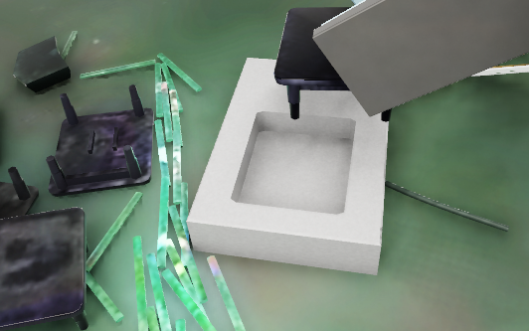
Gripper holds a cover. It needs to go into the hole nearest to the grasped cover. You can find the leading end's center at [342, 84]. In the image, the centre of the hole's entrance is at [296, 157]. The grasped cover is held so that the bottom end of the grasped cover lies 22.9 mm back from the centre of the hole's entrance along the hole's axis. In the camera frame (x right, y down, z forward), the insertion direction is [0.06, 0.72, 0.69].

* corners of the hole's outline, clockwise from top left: [257, 110], [356, 119], [344, 215], [228, 201]
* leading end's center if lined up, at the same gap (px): [295, 108]
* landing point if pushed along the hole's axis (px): [340, 133]

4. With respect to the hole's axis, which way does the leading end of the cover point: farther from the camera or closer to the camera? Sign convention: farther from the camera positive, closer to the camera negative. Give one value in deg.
-2.9

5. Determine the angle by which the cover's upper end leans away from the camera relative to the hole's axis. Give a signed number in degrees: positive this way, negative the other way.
2.9

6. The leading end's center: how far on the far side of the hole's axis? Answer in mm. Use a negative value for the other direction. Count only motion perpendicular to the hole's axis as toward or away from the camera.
12.7

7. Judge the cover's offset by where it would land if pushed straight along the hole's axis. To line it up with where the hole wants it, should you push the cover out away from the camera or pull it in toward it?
Pull in

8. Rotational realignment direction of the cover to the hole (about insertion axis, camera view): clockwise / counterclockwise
clockwise

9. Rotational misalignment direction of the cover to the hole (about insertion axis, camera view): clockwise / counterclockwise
counterclockwise

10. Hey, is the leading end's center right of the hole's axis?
yes

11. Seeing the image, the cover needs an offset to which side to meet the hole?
The left
